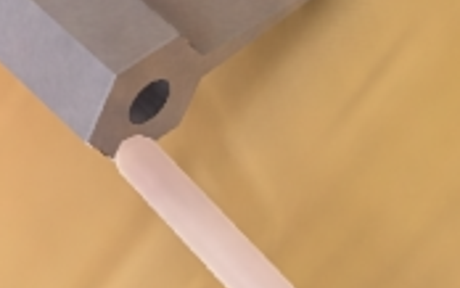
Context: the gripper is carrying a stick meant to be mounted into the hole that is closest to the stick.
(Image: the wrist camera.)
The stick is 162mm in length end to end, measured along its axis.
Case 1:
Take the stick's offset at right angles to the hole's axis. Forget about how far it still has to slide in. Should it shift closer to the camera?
No

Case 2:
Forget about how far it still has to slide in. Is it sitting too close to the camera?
Yes

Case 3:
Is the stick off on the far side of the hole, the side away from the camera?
No

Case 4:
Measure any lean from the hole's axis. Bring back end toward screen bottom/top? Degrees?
Toward screen top, 4°

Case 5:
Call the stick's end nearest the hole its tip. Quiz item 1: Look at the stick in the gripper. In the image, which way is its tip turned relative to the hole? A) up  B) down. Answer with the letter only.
A

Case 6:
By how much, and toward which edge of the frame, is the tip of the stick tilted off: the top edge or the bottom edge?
4° toward the top edge

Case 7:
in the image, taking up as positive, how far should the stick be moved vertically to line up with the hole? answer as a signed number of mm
+8.1 mm

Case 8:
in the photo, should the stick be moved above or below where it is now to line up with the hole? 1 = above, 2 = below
1
